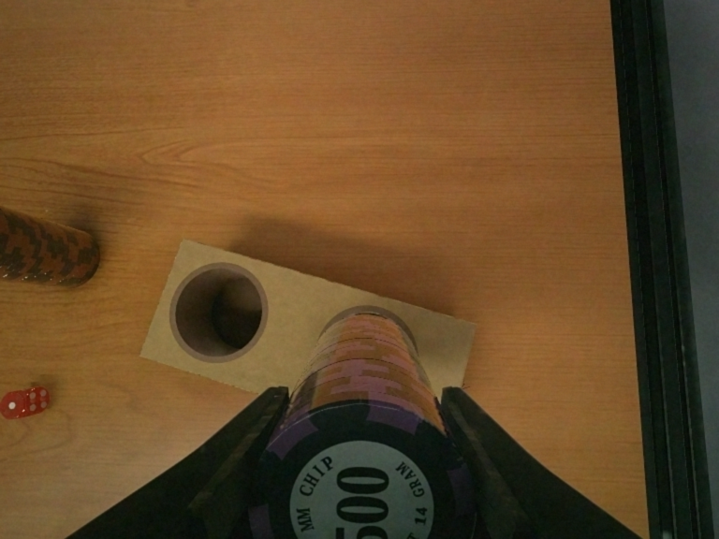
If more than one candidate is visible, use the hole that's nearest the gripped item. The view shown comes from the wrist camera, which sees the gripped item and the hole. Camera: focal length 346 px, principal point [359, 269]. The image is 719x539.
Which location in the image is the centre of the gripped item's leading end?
[364, 367]
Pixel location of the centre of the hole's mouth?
[366, 357]
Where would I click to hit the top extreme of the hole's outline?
[366, 311]
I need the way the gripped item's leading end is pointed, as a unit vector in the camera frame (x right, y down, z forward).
[0.02, -0.08, 1.00]
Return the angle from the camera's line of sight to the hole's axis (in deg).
6
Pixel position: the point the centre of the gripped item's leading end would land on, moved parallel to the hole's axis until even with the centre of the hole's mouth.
[366, 356]
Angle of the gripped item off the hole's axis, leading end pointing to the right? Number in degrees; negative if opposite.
-1
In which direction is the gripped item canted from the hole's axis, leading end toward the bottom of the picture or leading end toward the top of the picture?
up
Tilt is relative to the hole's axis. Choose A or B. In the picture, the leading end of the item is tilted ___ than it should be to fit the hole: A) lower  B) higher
B
